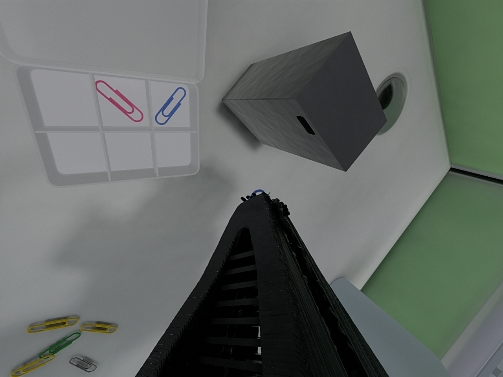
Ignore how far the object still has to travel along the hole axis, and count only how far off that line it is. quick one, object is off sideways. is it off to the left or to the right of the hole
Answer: to the right
